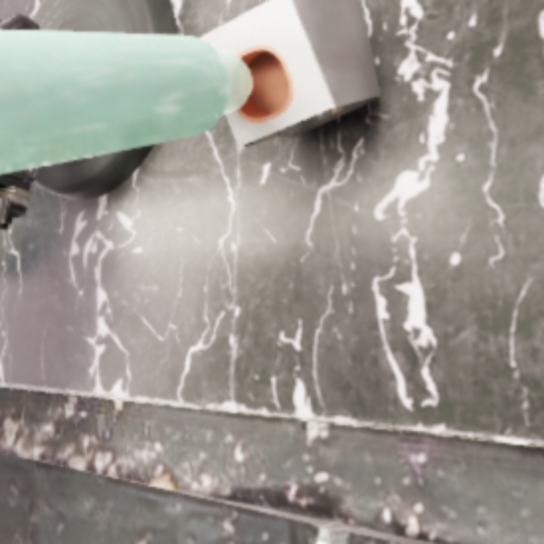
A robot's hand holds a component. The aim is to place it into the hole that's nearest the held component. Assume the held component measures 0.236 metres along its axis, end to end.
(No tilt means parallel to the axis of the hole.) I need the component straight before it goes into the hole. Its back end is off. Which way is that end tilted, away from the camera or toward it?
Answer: Toward the camera.
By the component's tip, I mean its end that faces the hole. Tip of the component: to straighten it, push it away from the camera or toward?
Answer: Toward
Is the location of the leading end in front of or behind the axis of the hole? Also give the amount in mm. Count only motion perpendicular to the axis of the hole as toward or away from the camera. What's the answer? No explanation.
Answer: Behind, 9 mm
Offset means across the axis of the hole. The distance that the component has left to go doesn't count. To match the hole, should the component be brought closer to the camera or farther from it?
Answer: Closer
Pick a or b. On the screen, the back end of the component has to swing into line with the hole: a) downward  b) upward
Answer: a
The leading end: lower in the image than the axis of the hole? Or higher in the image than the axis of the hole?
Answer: Higher
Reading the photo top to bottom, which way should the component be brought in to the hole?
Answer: Toward the bottom
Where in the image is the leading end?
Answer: (232, 82)
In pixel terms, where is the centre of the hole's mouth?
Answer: (258, 84)
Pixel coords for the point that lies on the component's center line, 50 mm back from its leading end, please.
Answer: (162, 88)
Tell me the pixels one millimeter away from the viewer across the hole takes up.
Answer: 2.6
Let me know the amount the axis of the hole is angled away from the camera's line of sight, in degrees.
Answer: 30°
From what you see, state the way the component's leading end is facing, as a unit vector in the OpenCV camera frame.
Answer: [0.55, -0.10, 0.83]
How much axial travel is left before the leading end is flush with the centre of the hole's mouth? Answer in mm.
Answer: 3 mm
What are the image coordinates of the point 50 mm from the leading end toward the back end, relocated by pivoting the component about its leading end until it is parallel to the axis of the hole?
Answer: (146, 99)
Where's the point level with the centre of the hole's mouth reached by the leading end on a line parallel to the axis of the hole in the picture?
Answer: (236, 81)
